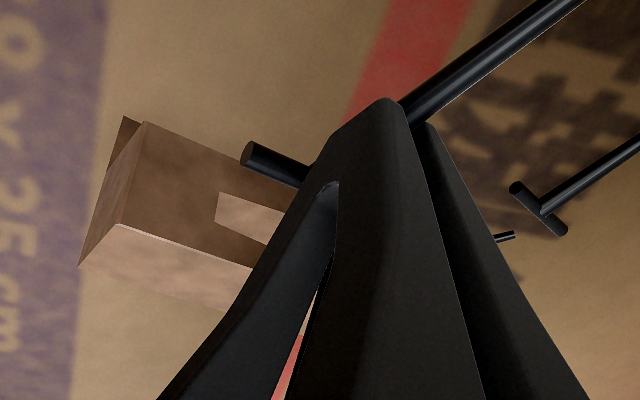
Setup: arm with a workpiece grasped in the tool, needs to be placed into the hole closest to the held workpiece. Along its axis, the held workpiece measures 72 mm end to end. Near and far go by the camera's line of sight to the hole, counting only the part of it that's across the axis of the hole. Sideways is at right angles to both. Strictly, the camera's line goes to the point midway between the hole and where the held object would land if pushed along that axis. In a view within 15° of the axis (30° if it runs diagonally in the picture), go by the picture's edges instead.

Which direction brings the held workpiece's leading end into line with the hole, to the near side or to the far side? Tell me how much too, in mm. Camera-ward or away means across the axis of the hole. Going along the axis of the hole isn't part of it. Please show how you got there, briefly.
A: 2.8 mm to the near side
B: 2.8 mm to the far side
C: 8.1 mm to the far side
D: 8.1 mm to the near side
Leading end at [307, 188], hole at [280, 230]
Gap along the axis ≈ 23.1 mm
Pushed straight in, it lands at [246, 234]
Its miss has a component of 29.7 px to the near side
Scale that way ≈ 3.66 px/mm
Offset = 29.7 / 3.66 = 8.1 mm
Answer: C

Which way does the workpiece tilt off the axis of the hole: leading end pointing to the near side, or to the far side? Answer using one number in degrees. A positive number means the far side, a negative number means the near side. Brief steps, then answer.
Leading end at [307, 188]
50 mm back along its center line: [528, 24]
If it were straight, that would be at [529, 20]
The difference has a component of 2.8 px to the near side
At about 3.21 px/mm, that's 2.8 / 3.21 = 0.9 mm
Its tail end leans asin(0.9 / 50) = 1° that way, so its leading end points to the far side
Answer: 1
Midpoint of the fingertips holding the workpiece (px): [381, 130]
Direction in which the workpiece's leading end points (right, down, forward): [-0.56, 0.39, 0.73]
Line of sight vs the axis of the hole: 40°
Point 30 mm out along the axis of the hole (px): [366, 171]
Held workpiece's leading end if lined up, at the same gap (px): [343, 186]
